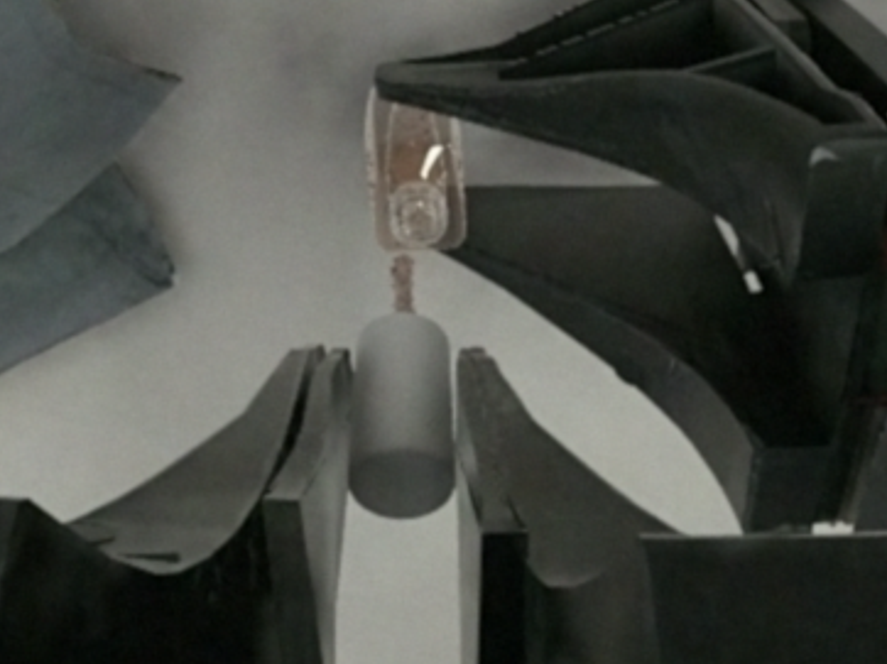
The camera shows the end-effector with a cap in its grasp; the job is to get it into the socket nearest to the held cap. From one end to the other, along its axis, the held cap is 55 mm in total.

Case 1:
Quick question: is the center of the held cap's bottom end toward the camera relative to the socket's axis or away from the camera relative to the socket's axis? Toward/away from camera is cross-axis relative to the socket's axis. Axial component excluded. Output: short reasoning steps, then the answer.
Leading end at (403, 261), socket at (418, 225)
Gap along the axis ≈ 21.0 mm
Pushed straight in, it lands at (403, 206)
Its miss has a component of 18.5 px toward the camera
Scale that way ≈ 4.5 px/mm
Offset = 18.5 / 4.5 = 4.1 mm
Answer: toward

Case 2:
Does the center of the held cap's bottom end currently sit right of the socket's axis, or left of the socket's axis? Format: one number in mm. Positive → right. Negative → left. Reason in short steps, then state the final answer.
Leading end at (403, 261), socket at (418, 225)
Gap along the axis ≈ 21.0 mm
Pushed straight in, it lands at (403, 206)
Its miss has a component of 15.4 px left
Scale that way ≈ 5.09 px/mm
Offset = 15.4 / 5.09 = 3.0 mm
Answer: -3.0

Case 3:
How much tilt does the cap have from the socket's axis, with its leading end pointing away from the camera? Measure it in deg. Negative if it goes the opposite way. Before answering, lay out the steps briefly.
If it were straight, the cap would be seen about 30° from end-on
It's seen about 34° from end-on
Its back end leans 34 - 30 = 4° away from the camera, so its leading end points toward the camera
Answer: -4

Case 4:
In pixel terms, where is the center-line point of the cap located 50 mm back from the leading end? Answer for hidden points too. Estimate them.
(401, 466)

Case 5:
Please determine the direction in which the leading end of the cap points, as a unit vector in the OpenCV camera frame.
[0.02, -0.55, 0.84]

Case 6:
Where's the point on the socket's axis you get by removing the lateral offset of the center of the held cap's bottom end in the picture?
(420, 280)
